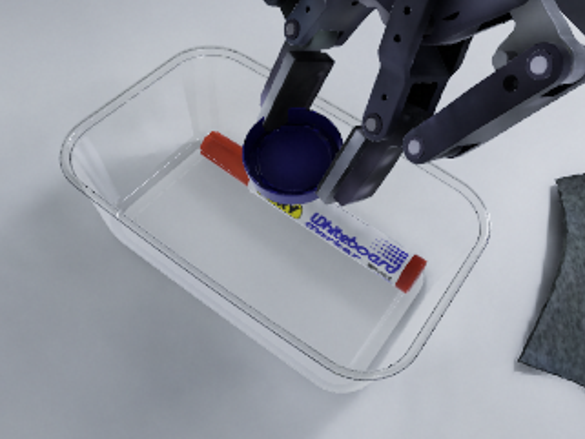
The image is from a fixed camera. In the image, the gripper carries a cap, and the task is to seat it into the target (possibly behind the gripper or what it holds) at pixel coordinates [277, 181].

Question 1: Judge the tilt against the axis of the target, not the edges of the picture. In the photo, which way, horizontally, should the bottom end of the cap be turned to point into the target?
Left
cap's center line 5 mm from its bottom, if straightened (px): (295, 153)
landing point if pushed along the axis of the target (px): (292, 181)
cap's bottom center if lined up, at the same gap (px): (278, 161)
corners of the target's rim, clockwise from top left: (39, 154), (208, 35), (503, 207), (379, 397)
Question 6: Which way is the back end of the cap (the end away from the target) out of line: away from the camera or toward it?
Toward it
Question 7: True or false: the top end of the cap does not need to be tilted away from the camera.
False
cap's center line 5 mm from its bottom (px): (293, 155)
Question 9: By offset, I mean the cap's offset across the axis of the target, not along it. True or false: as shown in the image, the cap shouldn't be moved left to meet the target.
False
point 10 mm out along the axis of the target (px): (278, 166)
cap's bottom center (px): (294, 161)
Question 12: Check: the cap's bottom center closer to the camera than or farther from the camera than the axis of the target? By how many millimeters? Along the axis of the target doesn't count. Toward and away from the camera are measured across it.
0.8 mm farther
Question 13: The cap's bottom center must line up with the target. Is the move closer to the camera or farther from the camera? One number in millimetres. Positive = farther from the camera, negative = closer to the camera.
-0.8
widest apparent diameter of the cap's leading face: 97 px
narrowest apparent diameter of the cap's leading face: 84 px
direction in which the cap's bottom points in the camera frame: [0.02, 0.42, 0.91]
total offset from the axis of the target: 6.7 mm
